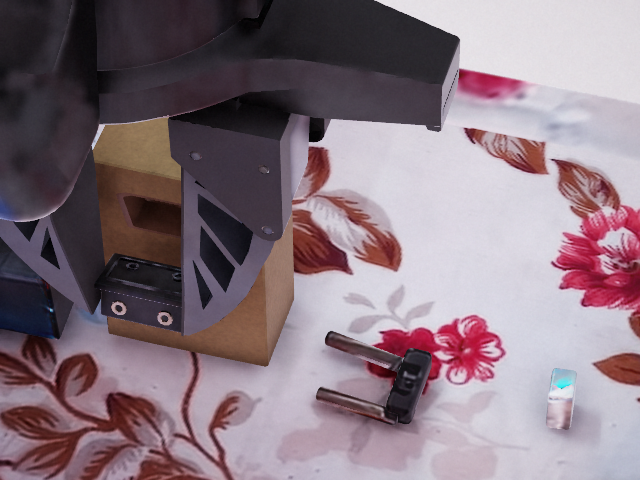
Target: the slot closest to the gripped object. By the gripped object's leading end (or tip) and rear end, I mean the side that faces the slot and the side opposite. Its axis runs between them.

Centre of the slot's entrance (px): (174, 220)
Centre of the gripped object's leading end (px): (162, 278)
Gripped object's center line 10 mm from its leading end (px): (148, 299)
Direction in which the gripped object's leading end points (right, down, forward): [0.27, -0.50, 0.82]
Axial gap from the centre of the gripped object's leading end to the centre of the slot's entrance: 10.1 mm
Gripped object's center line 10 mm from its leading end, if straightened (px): (148, 307)
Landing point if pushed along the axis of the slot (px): (175, 249)
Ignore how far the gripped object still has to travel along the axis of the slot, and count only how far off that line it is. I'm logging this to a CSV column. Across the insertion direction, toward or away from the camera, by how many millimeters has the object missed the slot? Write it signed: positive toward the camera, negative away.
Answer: -10.9
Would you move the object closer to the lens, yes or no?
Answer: Yes
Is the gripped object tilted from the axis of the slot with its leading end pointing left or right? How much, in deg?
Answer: 5 degrees right
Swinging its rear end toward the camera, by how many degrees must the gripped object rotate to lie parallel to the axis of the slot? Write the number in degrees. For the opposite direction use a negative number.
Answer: -15
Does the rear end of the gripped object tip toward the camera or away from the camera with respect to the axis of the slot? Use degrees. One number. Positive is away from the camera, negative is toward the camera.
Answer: -15
